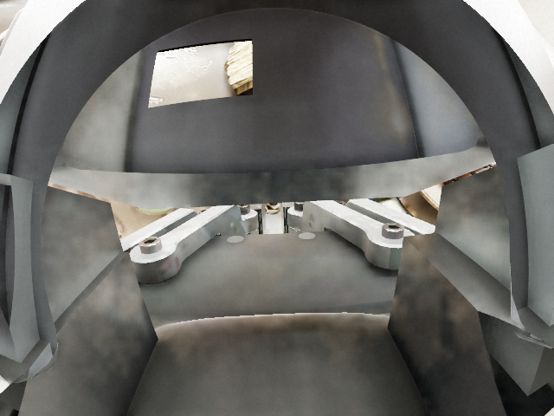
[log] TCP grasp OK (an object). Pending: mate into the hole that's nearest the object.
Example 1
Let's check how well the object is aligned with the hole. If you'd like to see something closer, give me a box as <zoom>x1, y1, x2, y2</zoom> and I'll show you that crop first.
<zoom>220, 150, 320, 250</zoom>
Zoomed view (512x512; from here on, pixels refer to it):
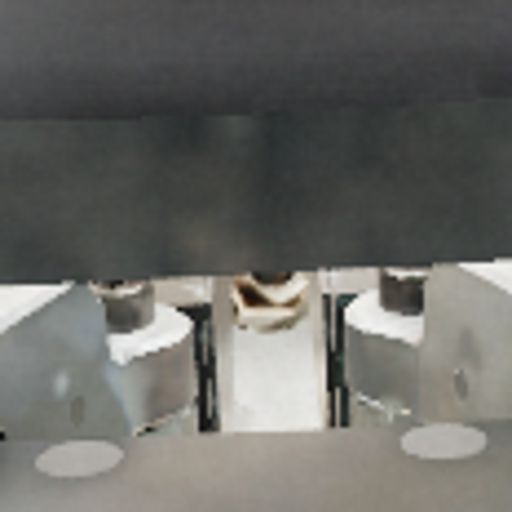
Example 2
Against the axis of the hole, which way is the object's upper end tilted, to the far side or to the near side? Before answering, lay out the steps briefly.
If it were straight, the object would be seen about 26° from end-on
It's seen about 9° from end-on
Its upper end leans 26 - 9 = 17° to the near side, so its leading end points to the far side
So: Near side
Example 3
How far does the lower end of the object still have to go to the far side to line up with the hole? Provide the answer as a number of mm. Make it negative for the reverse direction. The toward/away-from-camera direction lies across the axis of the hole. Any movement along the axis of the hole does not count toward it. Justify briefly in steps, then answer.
Leading end at (266, 275), hole at (282, 352)
Gap along the axis ≈ 20.6 mm
Pushed straight in, it lands at (250, 339)
Its miss has a component of 3.5 px to the far side
Scale that way ≈ 6.84 px/mm
Offset = 3.5 / 6.84 = 0.5 mm
So: -0.5
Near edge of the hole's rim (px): (264, 415)
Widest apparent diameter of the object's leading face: 119 px
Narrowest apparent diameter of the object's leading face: 117 px
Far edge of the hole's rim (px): (298, 291)
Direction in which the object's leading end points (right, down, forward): [-0.09, 0.13, 0.99]
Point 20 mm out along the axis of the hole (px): (301, 291)
